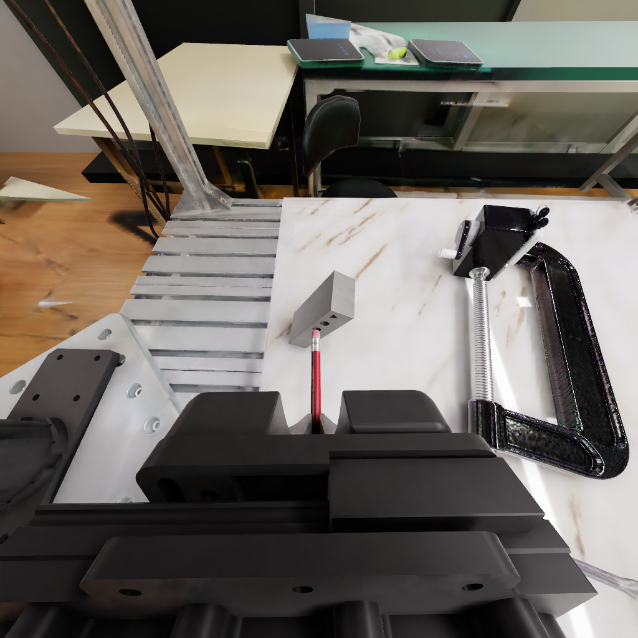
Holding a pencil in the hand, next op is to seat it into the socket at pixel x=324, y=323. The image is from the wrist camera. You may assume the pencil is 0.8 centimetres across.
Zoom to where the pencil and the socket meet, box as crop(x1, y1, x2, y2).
crop(270, 280, 370, 380)
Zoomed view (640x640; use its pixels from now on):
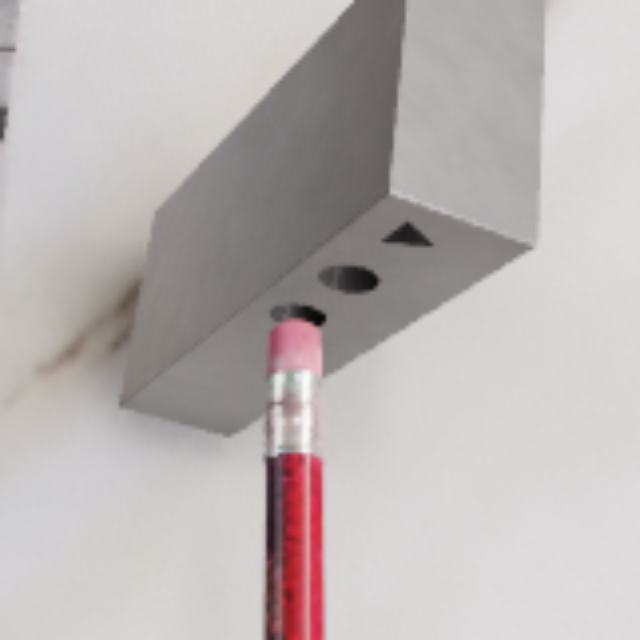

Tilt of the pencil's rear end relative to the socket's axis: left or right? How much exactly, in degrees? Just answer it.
6 degrees right

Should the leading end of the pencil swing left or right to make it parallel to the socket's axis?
right

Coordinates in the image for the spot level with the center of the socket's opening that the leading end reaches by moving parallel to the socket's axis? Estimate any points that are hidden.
(303, 259)

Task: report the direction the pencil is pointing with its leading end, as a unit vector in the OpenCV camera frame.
[-0.01, -0.86, 0.50]

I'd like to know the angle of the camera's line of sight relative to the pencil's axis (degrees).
63

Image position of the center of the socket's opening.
(349, 279)

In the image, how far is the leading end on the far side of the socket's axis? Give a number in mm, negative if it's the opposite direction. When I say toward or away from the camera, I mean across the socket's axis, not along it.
-4.7

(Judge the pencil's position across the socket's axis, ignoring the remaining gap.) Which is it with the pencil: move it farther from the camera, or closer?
Move it farther from the camera, 4.7 mm.

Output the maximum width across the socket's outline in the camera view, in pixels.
62

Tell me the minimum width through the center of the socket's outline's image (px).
28

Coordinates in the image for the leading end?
(294, 329)

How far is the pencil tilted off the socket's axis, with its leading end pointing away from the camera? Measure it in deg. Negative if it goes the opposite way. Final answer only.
+3

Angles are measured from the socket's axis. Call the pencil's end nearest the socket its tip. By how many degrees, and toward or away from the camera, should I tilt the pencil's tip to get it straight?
3 degrees, toward the camera.

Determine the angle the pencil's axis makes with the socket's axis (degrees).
7
